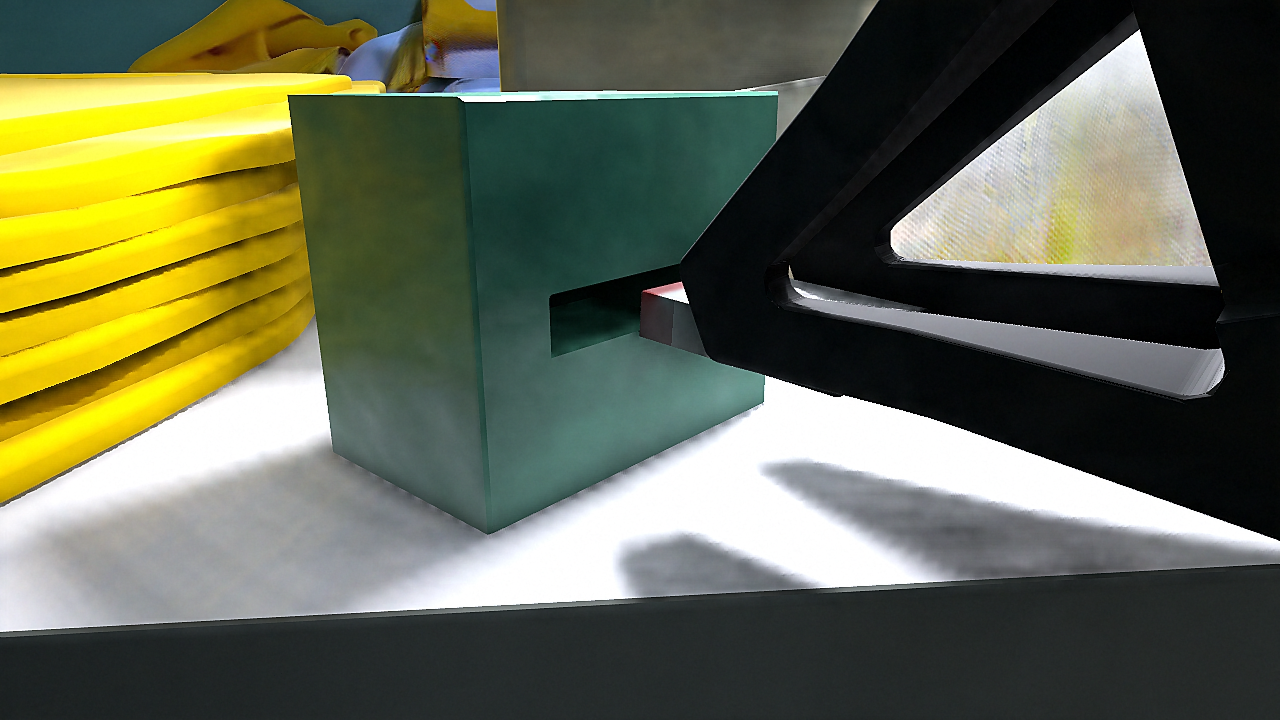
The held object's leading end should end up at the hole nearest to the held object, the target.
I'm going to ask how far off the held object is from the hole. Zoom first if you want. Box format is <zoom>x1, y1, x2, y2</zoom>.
<zoom>480, 100, 840, 460</zoom>
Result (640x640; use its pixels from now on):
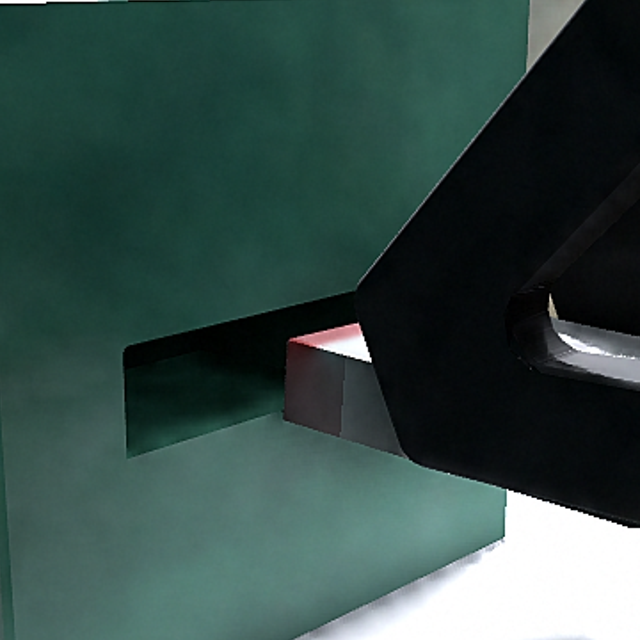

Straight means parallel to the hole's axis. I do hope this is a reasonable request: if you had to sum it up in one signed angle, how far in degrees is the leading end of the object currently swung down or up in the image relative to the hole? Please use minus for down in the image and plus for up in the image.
+2.9°

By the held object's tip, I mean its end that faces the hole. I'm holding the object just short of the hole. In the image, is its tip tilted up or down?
Up

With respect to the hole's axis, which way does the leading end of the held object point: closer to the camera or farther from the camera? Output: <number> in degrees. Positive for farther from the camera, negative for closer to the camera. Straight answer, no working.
-1.1

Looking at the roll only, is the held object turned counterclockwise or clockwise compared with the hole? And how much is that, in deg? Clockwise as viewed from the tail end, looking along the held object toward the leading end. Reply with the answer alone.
Clockwise, 1.3°

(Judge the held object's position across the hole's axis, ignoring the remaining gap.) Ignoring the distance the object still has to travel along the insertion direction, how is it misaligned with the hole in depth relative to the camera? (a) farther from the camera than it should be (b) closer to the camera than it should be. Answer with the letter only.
a

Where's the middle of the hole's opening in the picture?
[251, 368]

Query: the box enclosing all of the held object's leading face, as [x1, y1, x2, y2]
[280, 296, 463, 419]

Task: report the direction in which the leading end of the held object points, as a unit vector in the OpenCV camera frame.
[-0.75, -0.26, 0.61]

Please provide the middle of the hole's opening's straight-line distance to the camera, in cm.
12.1 cm

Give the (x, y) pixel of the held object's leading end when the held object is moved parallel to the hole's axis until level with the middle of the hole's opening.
[373, 353]
